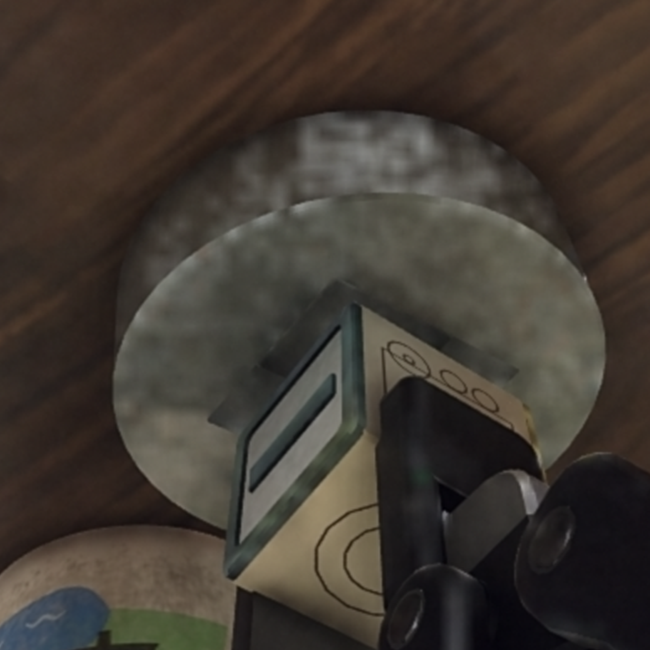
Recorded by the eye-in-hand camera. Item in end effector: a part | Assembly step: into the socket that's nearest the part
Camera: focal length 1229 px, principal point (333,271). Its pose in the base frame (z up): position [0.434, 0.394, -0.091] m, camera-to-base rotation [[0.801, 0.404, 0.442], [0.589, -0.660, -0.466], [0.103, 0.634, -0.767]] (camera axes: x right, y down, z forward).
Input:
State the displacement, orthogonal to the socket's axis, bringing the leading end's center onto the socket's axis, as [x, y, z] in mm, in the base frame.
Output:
[-1.5, -1.4, 0.0]
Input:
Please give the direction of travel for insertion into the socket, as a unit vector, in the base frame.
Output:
[0.00, 0.00, -1.00]
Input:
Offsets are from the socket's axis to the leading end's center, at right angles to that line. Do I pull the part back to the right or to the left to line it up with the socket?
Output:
left
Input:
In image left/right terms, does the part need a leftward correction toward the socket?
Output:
Yes
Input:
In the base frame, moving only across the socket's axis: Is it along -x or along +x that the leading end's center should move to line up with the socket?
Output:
-x
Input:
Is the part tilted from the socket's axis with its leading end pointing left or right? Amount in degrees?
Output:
4 degrees right
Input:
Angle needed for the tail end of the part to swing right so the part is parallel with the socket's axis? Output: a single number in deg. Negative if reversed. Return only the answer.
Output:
4
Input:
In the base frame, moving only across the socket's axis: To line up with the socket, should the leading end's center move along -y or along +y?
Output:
-y
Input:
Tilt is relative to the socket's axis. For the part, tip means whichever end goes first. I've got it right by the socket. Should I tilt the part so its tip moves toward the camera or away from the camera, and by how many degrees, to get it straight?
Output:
Tip toward the camera, 11°
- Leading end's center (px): (381,420)
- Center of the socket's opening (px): (363,395)
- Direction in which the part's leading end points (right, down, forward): [0.00, -0.49, 0.87]
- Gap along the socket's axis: 6 mm
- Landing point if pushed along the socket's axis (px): (376,393)
